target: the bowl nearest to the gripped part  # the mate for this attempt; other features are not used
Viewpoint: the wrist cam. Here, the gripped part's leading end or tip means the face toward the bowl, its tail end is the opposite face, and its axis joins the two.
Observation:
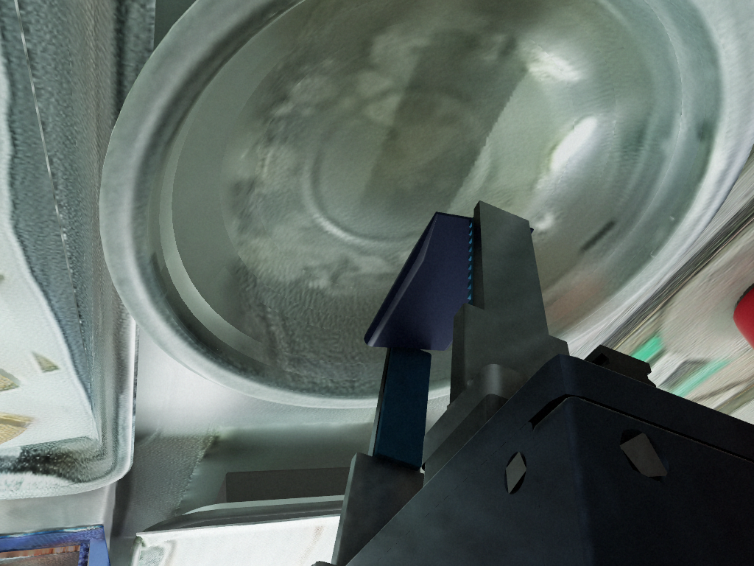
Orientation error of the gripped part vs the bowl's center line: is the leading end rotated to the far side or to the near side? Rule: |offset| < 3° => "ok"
ok

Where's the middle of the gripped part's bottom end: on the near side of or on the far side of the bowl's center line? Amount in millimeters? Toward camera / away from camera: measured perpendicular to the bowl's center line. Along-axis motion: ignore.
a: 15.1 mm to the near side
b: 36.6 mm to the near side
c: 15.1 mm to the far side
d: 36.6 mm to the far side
c

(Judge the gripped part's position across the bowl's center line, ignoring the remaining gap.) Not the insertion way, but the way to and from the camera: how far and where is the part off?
15.1 mm too far from the camera
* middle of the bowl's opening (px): (449, 248)
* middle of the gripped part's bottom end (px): (436, 288)
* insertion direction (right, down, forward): [-0.21, -0.74, 0.64]
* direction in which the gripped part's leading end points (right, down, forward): [-0.19, -0.75, 0.64]
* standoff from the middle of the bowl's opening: 2.2 mm
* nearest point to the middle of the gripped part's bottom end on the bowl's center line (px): (451, 252)
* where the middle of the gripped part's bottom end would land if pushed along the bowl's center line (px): (434, 283)
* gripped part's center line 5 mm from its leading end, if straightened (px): (440, 298)
